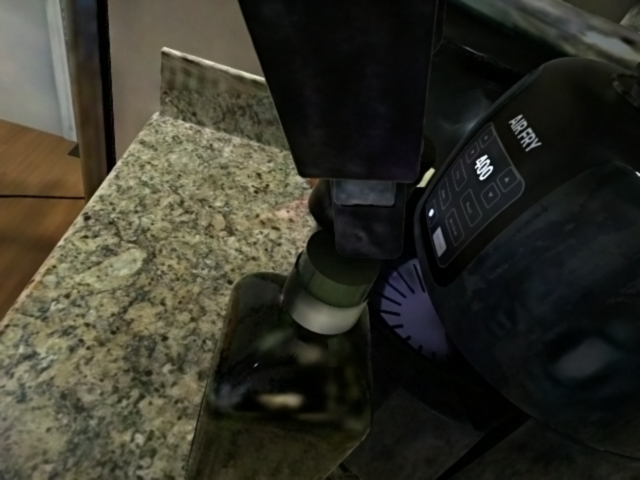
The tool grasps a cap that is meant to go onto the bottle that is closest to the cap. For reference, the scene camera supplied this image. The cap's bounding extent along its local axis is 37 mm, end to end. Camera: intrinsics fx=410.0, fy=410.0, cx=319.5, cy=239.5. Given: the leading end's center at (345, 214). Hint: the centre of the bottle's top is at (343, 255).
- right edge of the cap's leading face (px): (381, 234)
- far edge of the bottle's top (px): (353, 232)
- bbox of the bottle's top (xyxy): [306, 227, 380, 286]
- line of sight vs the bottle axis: 48°
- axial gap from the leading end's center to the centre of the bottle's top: 4 mm
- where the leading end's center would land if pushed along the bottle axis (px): (342, 222)
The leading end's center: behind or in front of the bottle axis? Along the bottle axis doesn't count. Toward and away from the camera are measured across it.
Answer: behind
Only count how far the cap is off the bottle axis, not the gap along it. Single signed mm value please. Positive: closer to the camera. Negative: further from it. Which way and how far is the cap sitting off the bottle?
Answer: -16
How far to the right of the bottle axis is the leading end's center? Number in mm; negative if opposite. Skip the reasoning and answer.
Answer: -6
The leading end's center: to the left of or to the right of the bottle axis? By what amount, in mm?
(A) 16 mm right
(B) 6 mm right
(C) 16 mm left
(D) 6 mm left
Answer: D
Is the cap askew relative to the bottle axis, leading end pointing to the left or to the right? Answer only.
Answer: left
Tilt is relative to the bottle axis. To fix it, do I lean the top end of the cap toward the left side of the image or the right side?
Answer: Left side
